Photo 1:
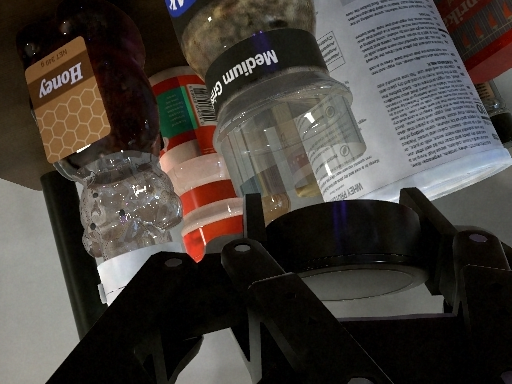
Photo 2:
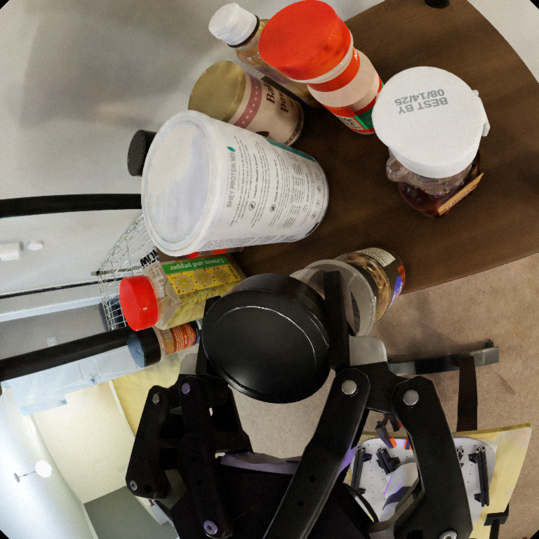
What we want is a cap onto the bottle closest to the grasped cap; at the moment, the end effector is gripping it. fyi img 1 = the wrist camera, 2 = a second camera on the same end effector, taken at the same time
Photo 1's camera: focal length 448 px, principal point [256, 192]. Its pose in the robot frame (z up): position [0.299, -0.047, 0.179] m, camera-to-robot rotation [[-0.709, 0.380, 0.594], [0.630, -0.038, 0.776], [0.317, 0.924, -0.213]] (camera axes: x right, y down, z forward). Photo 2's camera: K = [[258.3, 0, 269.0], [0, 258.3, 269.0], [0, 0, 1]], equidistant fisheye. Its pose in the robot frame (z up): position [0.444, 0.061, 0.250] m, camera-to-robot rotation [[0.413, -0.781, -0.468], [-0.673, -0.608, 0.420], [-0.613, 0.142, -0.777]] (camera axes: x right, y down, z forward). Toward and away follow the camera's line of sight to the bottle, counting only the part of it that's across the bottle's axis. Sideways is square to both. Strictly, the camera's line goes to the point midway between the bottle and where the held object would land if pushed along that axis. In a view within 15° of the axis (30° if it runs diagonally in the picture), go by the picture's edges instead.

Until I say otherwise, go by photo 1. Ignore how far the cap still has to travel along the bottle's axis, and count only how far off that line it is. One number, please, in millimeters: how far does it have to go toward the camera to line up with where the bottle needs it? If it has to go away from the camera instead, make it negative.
+2 mm
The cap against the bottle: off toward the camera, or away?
away
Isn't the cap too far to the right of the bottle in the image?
Yes
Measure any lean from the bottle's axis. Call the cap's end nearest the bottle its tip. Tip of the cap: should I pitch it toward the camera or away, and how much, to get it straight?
Toward, 16°
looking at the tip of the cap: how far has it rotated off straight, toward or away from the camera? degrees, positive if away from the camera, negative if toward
+16°
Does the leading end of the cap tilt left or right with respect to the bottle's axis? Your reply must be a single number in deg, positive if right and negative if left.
13
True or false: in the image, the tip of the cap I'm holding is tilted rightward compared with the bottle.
True
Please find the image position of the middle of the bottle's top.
[284, 128]
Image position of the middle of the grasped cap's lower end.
[338, 230]
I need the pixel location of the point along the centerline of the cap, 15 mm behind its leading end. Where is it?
[344, 273]
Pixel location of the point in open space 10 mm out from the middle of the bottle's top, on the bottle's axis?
[293, 154]
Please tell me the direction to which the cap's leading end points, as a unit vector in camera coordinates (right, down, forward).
[-0.04, -0.90, 0.43]
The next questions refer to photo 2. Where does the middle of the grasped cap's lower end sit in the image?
[276, 330]
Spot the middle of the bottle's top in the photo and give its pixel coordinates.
[328, 307]
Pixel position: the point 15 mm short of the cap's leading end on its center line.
[264, 349]
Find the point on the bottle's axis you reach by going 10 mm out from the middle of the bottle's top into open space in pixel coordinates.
[320, 312]
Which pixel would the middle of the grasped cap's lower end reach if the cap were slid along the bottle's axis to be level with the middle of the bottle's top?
[319, 306]
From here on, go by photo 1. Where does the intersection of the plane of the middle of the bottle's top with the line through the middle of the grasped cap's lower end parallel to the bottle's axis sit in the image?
[299, 125]
